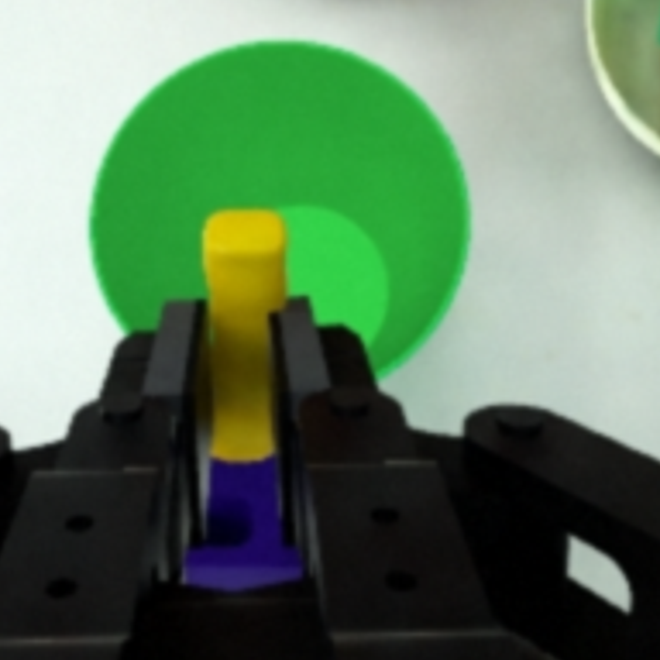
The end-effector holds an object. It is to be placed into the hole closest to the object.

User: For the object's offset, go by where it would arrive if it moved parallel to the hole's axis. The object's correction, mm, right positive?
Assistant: -4.1 mm

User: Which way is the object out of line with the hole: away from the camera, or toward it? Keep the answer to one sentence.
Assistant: It is out of line away from the camera.

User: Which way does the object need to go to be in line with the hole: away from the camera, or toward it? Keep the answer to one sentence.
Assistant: It needs to go toward the camera.
